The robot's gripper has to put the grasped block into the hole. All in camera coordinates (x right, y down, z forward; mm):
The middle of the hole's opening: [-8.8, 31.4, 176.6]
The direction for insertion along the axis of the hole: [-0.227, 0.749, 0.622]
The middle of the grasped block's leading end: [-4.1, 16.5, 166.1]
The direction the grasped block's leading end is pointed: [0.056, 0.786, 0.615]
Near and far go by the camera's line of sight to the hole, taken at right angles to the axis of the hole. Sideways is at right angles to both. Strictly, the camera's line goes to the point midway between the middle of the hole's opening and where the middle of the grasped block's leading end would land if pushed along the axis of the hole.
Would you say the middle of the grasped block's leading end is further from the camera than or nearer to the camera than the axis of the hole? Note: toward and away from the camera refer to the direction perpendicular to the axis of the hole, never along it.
Further
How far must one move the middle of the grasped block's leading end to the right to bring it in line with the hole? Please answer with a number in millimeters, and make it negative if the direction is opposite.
0
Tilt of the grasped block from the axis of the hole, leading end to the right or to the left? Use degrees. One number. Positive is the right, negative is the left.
+16
